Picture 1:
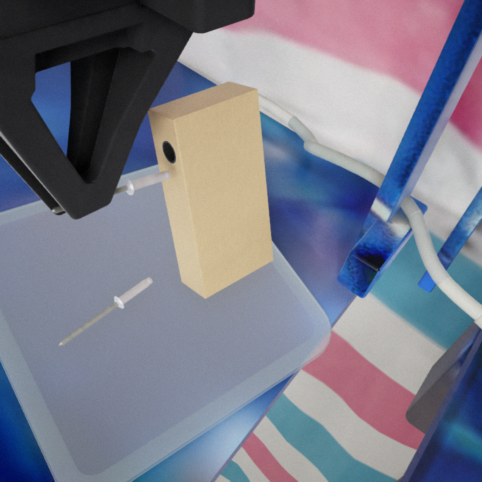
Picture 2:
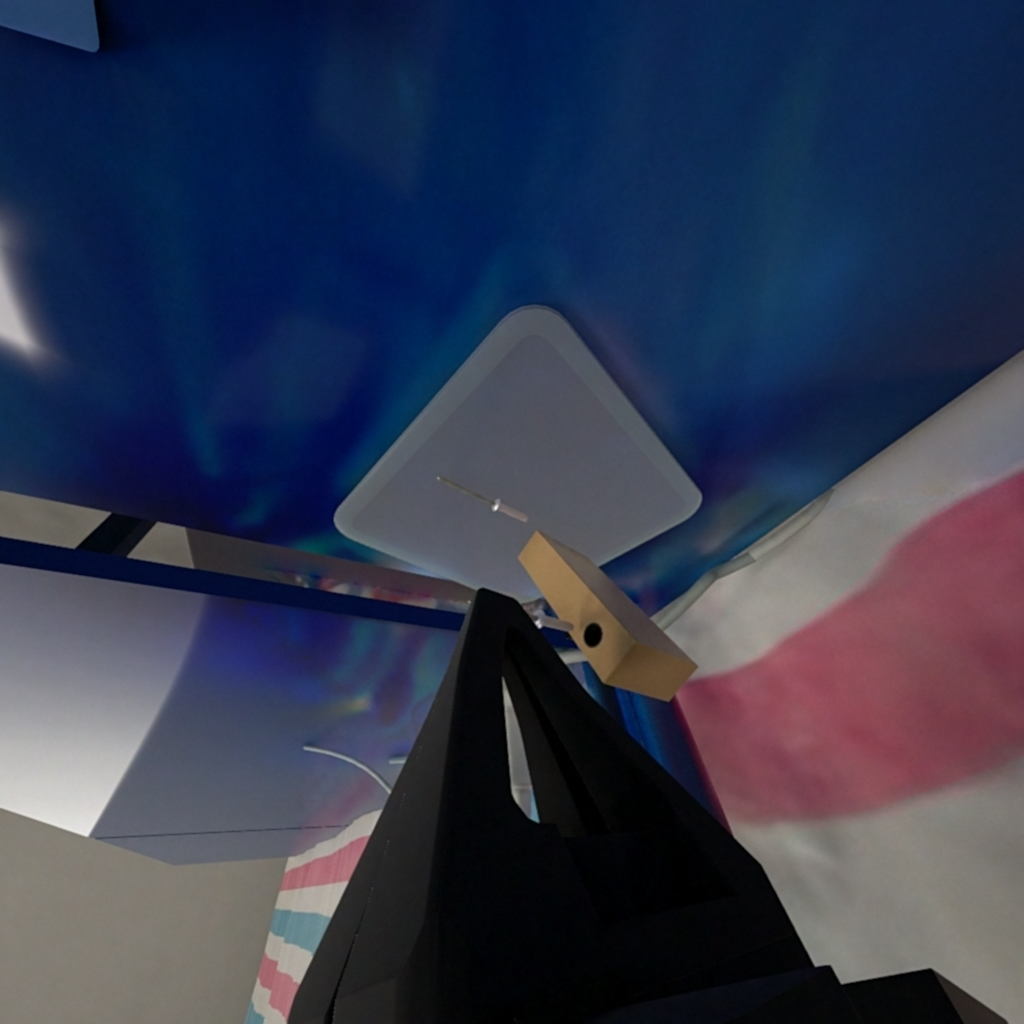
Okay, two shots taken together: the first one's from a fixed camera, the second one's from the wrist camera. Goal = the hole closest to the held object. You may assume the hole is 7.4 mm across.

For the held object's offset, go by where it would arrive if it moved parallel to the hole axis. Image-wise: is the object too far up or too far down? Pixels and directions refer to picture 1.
Too far down

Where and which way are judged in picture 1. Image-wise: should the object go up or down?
Up

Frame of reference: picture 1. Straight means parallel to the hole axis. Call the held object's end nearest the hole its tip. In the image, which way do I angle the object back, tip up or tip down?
Tip up

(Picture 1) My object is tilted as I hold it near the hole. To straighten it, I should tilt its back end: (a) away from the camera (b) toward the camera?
a

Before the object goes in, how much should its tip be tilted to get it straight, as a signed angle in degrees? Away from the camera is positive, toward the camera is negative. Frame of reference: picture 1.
-4°

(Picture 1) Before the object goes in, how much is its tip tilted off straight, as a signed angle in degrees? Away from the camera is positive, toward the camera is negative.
+4°
